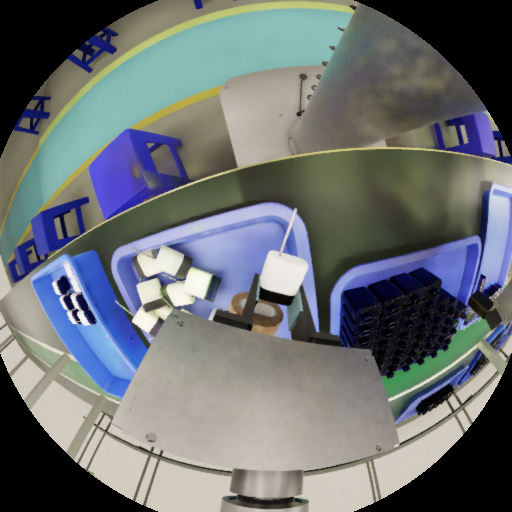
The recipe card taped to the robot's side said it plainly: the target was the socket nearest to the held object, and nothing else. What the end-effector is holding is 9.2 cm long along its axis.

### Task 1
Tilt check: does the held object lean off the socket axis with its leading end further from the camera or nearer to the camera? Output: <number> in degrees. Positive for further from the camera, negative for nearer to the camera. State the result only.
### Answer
6
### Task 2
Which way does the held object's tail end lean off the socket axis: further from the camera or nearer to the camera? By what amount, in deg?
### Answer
Nearer, 6 degrees
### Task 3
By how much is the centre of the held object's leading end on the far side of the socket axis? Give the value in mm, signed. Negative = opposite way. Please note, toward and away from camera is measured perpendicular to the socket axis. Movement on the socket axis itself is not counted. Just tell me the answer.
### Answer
-9
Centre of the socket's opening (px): (258, 307)
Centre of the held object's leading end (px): (273, 297)
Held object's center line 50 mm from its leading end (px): (290, 255)
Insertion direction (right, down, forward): [-0.30, 0.89, 0.33]
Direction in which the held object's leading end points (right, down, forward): [-0.26, 0.87, 0.42]
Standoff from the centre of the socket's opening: 26 mm
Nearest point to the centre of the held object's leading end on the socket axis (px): (265, 289)
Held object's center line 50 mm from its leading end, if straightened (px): (291, 253)
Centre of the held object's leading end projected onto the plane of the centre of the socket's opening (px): (265, 315)
